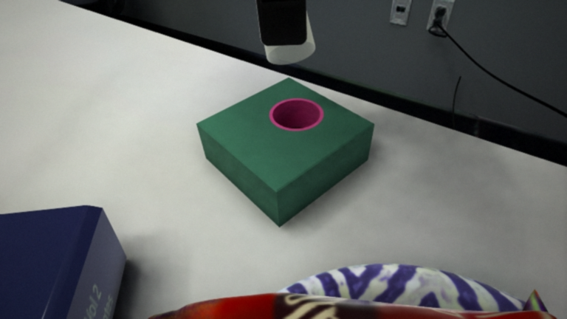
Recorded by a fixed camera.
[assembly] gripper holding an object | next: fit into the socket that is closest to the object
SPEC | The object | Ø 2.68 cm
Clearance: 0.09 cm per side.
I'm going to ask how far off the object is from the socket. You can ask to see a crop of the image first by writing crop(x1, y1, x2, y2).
crop(230, 0, 390, 160)
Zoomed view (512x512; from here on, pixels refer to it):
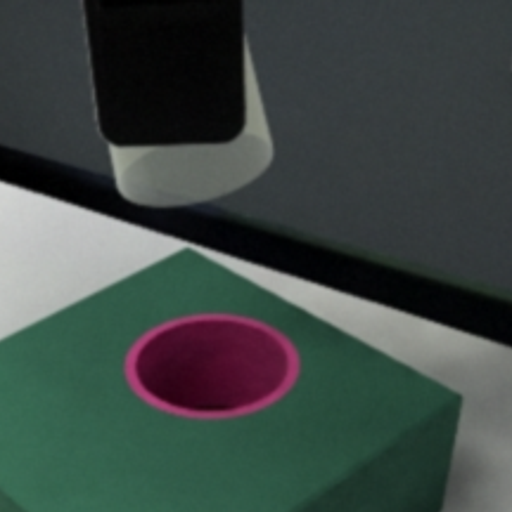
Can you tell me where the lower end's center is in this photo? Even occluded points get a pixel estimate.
(194, 167)
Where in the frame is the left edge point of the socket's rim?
(135, 365)
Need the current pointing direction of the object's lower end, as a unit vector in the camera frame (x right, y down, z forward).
[0.22, 0.73, 0.65]
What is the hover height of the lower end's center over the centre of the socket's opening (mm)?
36.0
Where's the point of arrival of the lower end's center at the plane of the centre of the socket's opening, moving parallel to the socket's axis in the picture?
(199, 343)
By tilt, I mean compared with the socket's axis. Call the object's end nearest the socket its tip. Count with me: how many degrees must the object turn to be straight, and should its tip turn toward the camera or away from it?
2 degrees, away from the camera.
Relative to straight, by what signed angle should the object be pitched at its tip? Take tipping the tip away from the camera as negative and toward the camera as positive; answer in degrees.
-2°
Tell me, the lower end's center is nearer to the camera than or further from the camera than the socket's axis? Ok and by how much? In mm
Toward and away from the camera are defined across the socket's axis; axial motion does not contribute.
6.4 mm further
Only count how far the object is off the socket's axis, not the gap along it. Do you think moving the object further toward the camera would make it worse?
No
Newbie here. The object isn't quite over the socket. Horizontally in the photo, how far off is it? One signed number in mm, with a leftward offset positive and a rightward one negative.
+2.3 mm
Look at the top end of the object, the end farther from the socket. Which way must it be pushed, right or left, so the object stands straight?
Right
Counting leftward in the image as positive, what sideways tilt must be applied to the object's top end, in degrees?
-11°
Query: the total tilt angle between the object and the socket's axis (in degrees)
11
